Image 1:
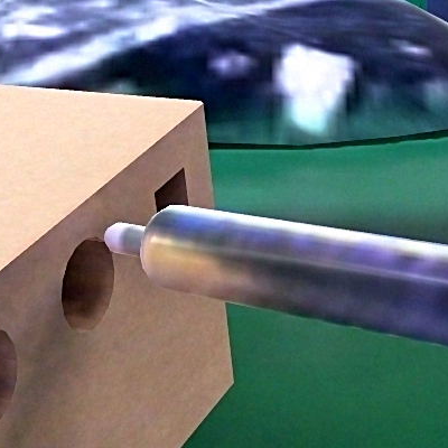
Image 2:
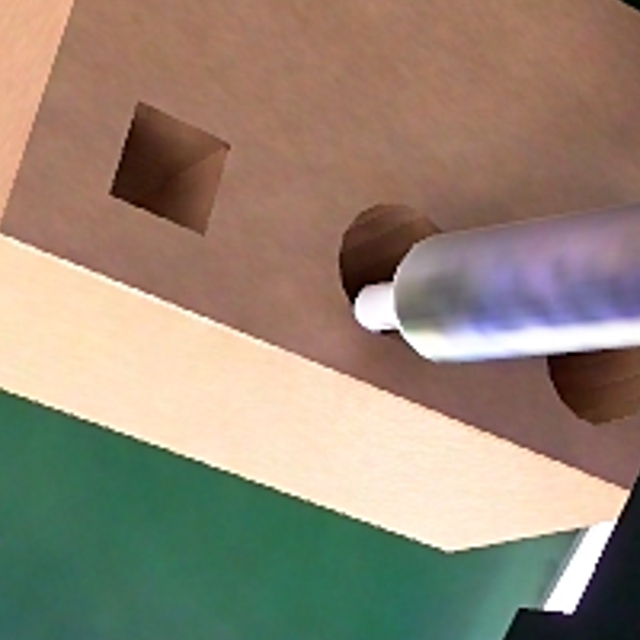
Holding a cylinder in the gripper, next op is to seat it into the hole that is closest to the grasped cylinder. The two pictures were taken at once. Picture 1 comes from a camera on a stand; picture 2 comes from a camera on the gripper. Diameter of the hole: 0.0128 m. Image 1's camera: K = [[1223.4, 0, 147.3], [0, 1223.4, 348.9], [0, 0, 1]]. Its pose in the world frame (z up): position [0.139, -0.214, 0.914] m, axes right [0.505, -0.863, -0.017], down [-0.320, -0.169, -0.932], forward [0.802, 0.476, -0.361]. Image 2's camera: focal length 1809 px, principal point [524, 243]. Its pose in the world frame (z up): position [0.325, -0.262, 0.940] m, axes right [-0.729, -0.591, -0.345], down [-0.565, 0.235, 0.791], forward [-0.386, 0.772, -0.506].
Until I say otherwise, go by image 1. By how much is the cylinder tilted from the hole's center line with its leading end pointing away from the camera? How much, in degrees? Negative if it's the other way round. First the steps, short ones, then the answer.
If it were straight, the cylinder would be seen about 59° from end-on
It's seen about 49° from end-on
Its rear end leans 59 - 49 = 10° toward the camera, so its leading end points away from the camera
Final answer: 10
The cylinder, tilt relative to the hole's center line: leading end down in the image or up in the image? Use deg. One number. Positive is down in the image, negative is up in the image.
-1
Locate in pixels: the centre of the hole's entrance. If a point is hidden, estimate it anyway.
[88, 285]
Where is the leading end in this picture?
[110, 236]
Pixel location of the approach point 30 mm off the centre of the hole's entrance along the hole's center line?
[297, 320]
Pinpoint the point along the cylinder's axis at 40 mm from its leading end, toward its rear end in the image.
[378, 283]
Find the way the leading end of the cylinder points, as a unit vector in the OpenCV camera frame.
[-0.76, -0.19, 0.62]
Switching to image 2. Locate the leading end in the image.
[365, 309]
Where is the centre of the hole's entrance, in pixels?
[400, 271]
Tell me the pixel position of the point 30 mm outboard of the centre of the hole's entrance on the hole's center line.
[607, 185]
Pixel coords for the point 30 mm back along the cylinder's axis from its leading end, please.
[615, 276]
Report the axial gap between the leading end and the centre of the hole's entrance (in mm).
2.2 mm
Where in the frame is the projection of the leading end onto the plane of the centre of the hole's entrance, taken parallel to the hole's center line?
[352, 314]
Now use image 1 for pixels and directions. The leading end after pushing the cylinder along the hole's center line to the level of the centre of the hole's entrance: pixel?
[96, 234]
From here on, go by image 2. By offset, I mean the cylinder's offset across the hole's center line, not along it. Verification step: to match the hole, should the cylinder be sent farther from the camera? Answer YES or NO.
YES
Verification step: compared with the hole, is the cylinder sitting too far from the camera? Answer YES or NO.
NO
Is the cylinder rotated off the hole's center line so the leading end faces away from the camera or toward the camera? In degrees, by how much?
toward, 4°
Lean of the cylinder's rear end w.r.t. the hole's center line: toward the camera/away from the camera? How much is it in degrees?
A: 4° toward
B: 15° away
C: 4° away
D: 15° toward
C
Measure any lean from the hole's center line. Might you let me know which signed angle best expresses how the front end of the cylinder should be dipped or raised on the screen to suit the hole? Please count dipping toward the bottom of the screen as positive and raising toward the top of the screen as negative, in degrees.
+9°
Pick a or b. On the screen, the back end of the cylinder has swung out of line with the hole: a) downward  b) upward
a
